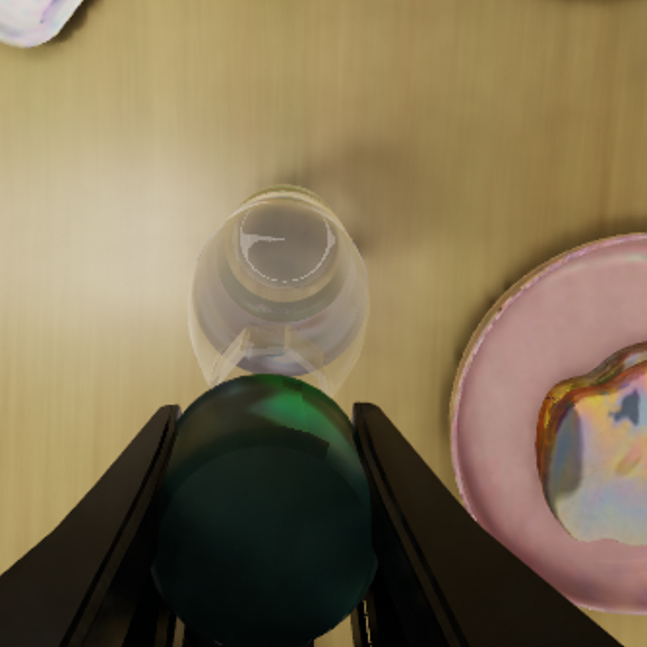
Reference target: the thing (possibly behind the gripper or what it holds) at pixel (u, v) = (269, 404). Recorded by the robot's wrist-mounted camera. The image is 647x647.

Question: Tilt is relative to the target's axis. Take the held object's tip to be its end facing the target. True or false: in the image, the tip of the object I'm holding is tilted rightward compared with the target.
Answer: False

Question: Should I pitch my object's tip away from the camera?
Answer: No.
